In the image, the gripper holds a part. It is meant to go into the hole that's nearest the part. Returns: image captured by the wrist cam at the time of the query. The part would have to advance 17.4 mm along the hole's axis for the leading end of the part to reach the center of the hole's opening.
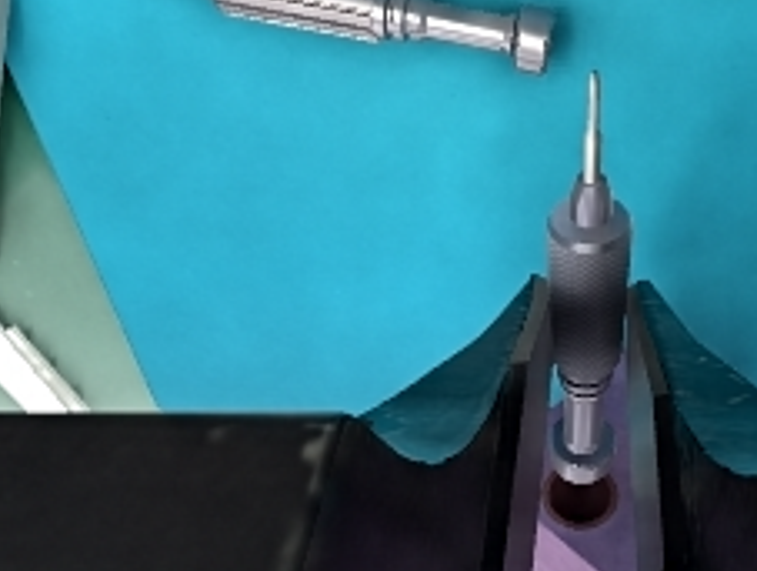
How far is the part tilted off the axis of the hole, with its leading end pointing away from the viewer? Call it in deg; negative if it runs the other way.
8.8
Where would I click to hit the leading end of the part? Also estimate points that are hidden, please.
(582,454)
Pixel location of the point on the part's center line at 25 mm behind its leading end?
(584,401)
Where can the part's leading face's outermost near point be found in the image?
(580,485)
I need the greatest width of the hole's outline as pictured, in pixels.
63
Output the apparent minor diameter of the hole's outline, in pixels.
55
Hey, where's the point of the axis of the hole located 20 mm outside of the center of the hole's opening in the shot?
(582,447)
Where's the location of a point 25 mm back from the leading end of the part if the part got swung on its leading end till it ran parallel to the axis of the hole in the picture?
(585,388)
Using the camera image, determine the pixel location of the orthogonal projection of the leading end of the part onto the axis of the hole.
(582,454)
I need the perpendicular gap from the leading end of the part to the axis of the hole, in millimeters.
0.3
